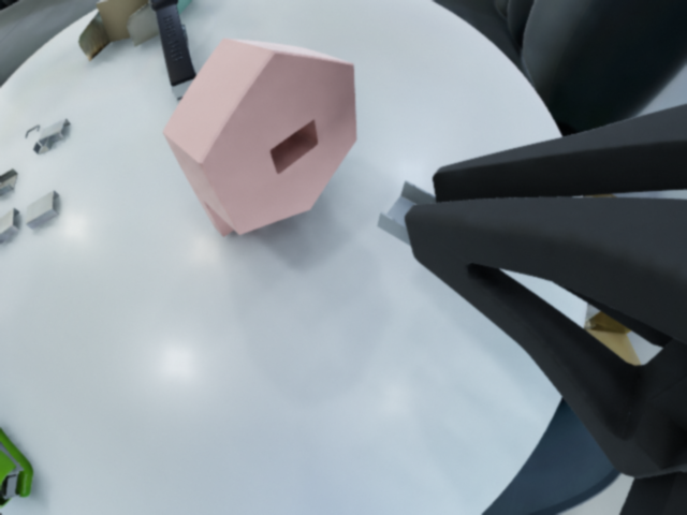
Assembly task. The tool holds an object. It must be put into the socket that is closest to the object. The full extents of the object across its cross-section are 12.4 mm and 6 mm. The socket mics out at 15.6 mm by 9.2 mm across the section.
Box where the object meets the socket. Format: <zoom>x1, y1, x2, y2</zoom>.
<zoom>210, 60, 430, 280</zoom>
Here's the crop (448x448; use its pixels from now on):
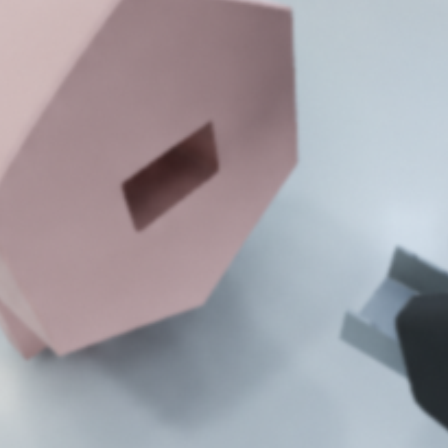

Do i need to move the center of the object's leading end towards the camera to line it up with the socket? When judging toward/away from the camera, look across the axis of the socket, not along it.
Yes

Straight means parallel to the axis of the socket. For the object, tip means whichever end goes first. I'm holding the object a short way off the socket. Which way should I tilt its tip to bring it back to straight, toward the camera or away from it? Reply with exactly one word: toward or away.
away

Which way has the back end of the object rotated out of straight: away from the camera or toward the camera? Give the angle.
Away from the camera, 8.6°

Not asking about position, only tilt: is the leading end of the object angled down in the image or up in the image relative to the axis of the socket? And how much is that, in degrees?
Down, 3.9°

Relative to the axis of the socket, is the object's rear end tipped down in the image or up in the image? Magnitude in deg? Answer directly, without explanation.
Up, 3.9°
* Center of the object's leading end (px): (368, 292)
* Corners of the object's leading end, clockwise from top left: (397, 244), (388, 275), (338, 341), (345, 311)
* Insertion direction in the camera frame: [-0.74, -0.57, 0.36]
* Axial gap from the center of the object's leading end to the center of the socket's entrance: 29.3 mm
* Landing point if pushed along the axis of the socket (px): (197, 186)
